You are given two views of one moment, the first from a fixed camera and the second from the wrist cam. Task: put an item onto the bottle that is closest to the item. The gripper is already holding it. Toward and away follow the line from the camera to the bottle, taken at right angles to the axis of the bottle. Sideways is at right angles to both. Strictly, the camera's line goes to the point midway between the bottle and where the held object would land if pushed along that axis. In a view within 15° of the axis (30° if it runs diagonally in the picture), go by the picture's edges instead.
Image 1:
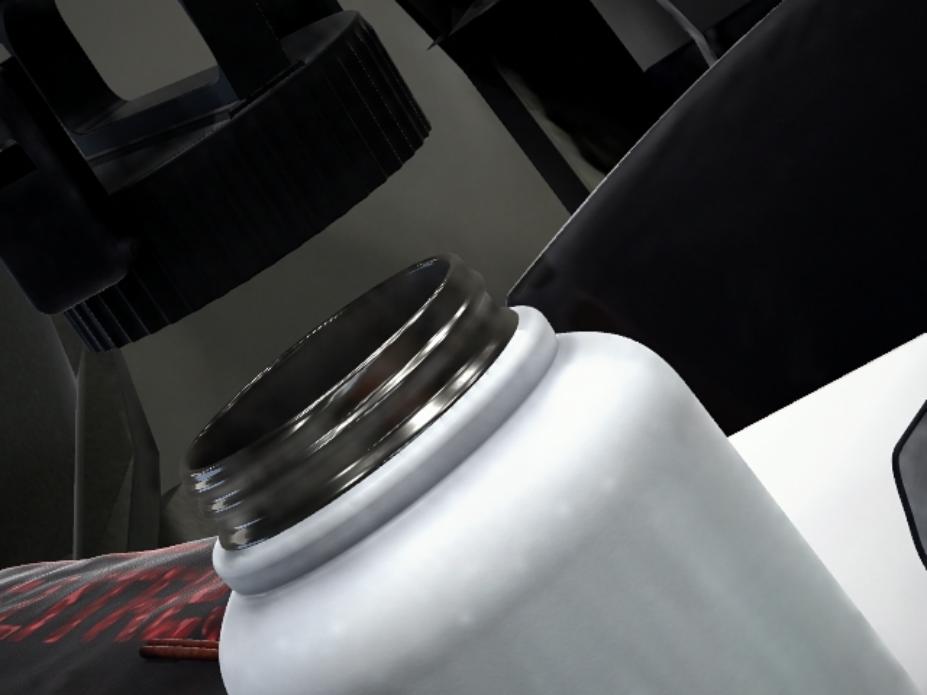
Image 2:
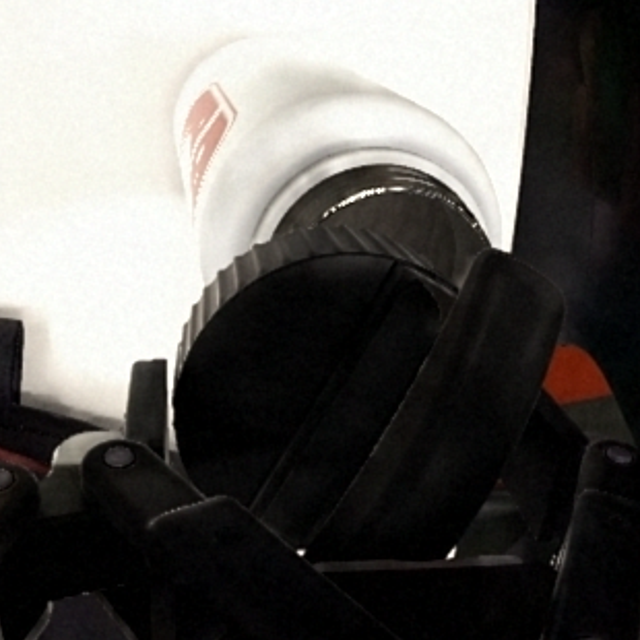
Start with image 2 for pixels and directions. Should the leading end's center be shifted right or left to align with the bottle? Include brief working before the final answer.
Leading end at [325, 370], bottle at [391, 297]
Gap along the axis ≈ 18.7 mm
Pushed straight on, it lands at [310, 334]
Its miss has a component of 89.1 px left
Scale that way ≈ 4.02 px/mm
Offset = 89.1 / 4.02 = 22.2 mm
Answer: right

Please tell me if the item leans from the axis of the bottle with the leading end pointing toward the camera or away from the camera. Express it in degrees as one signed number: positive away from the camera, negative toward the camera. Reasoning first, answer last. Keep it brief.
If it were straight, the item would be seen about 31° from end-on
It's seen about 27° from end-on
Its back end leans 31 - 27 = 4° toward the camera, so its leading end points away from the camera
Answer: 4
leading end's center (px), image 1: [260, 237]
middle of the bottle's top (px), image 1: [316, 361]
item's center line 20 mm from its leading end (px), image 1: [194, 138]
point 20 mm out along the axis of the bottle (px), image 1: [240, 265]
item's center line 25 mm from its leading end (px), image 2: [346, 422]
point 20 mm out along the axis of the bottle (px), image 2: [416, 333]
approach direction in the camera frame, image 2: [-0.05, -0.54, 0.84]
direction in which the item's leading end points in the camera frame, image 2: [-0.02, -0.48, 0.88]
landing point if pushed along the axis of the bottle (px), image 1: [329, 324]
